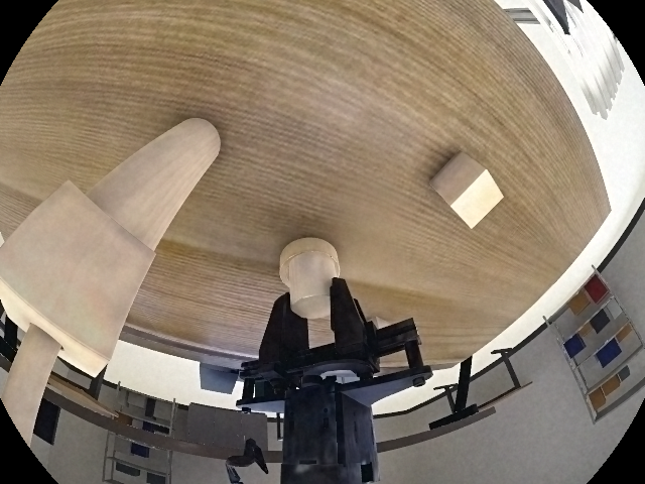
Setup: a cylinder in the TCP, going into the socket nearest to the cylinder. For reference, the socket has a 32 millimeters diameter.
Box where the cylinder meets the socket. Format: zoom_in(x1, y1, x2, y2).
zoom_in(240, 180, 390, 330)
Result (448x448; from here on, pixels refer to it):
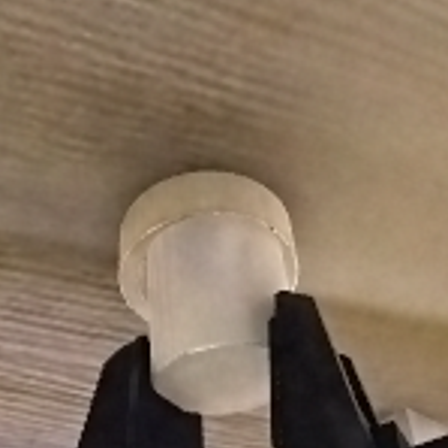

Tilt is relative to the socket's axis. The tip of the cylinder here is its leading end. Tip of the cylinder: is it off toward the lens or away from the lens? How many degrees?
Toward the lens, 8°

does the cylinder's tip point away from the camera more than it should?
no

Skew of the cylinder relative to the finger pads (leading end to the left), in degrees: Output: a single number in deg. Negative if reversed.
0

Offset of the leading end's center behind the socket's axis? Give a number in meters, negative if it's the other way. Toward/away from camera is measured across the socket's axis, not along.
-0.0111

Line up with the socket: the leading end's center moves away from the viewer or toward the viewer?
away

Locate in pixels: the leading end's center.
(213, 256)

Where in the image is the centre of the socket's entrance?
(209, 281)

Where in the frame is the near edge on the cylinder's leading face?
(210, 212)

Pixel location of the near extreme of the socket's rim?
(204, 229)

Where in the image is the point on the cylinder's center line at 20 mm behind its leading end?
(222, 335)

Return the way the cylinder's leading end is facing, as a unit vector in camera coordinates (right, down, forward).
[-0.11, -0.73, 0.67]

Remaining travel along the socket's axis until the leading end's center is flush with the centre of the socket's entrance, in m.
0.0032 m

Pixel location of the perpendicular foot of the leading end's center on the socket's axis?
(209, 291)

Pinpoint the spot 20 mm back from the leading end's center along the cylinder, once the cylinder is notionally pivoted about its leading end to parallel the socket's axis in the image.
(220, 328)

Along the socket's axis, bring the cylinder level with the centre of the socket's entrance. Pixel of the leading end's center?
(213, 246)
